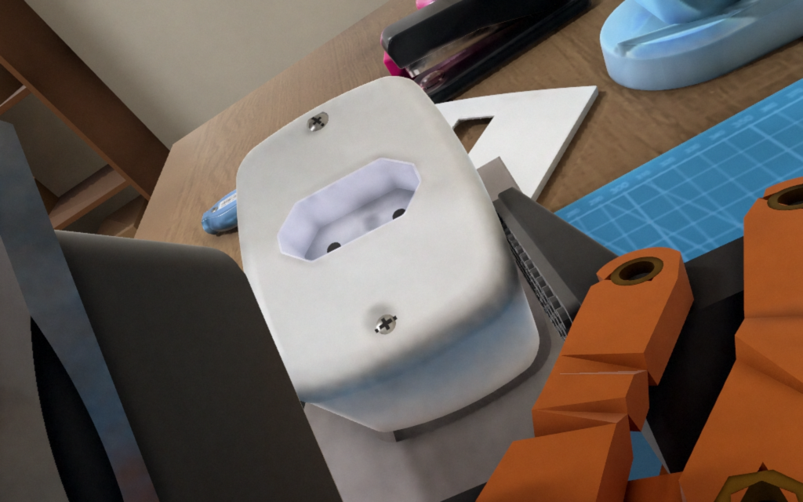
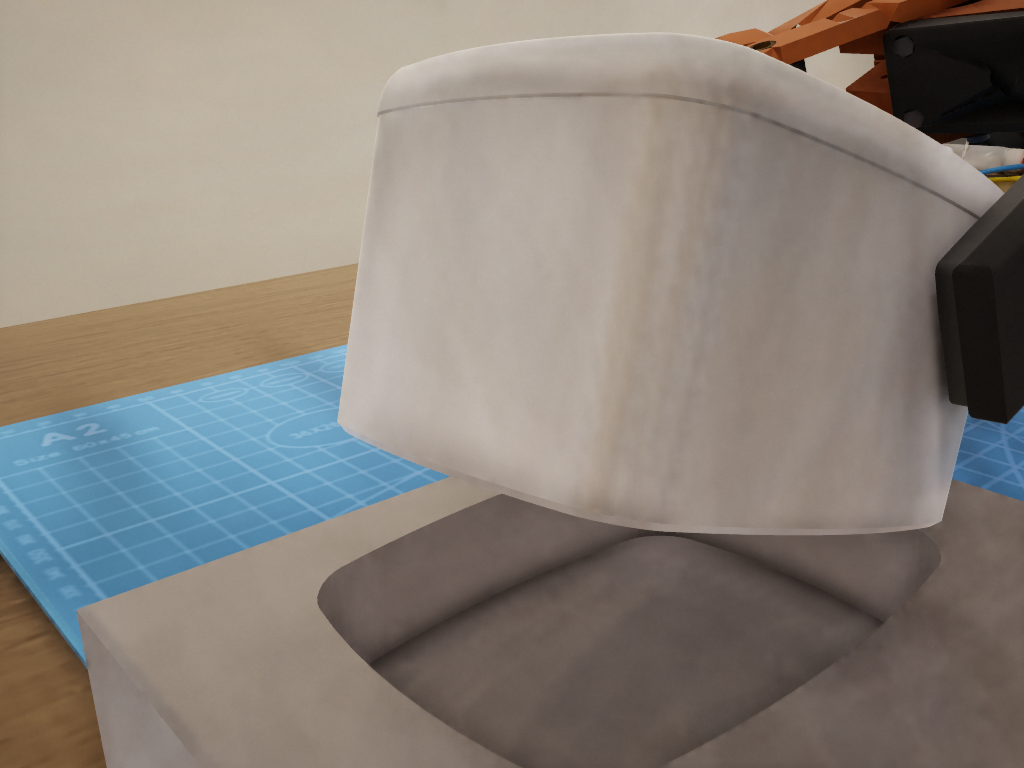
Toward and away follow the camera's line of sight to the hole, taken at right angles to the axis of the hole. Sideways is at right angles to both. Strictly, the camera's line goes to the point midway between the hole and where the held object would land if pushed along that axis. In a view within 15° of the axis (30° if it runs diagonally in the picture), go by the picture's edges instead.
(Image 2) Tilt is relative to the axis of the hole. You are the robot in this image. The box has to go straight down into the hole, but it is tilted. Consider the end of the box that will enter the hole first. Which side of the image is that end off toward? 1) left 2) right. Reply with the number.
1

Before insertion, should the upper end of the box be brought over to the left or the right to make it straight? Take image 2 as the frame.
left

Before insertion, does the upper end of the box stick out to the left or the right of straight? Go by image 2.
right

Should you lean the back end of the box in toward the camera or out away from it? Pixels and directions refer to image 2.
toward

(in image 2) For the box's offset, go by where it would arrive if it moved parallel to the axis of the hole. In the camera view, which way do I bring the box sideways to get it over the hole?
To the left

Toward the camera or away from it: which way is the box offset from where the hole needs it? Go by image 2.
Away
